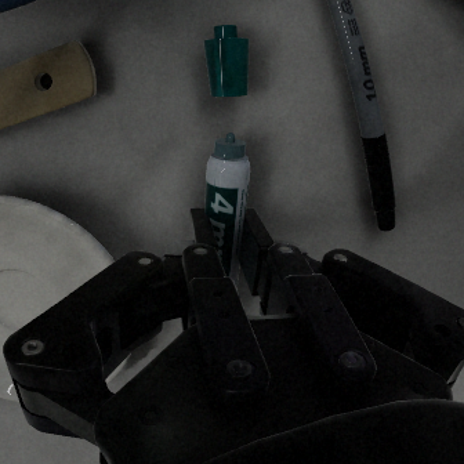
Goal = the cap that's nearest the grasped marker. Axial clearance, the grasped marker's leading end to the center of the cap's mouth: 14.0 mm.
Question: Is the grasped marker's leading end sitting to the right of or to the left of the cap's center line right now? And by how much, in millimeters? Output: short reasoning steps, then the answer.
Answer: Leading end at (230, 132), cap at (229, 95)
Gap along the axis ≈ 14.0 mm
Pushed straight in, it lands at (229, 96)
Its miss has a component of 0.2 px to the left
Scale that way ≈ 2.57 px/mm
Offset = 0.2 / 2.57 = 0.1 mm
=> 0.1 mm left

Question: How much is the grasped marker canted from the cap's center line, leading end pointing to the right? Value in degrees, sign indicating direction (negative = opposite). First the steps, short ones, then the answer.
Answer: Leading end at (230, 132)
50 mm back along its center line: (221, 246)
If it were straight, that would be at (233, 249)
The difference has a component of 11.7 px to the left
At about 2.31 px/mm, that's 11.7 / 2.31 = 5.1 mm
Its back end leans asin(5.1 / 50) = 6° that way, so its leading end points to the right
=> 6

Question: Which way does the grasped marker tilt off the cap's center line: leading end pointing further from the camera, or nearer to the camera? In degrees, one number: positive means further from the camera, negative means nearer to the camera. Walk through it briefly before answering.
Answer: Leading end at (230, 132)
50 mm back along its center line: (221, 246)
If it were straight, that would be at (233, 249)
The difference has a component of 1.9 px further from the camera
At about 1.02 px/mm, that's 1.9 / 1.02 = 1.9 mm
Its back end leans asin(1.9 / 50) = 2° that way, so its leading end points nearer to the camera
=> -2

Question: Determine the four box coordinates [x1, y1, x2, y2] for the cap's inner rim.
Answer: [213, 94, 246, 96]

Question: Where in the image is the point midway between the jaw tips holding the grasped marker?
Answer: (220, 228)

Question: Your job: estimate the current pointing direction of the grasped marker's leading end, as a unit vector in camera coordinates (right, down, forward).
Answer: [0.02, -0.91, -0.42]
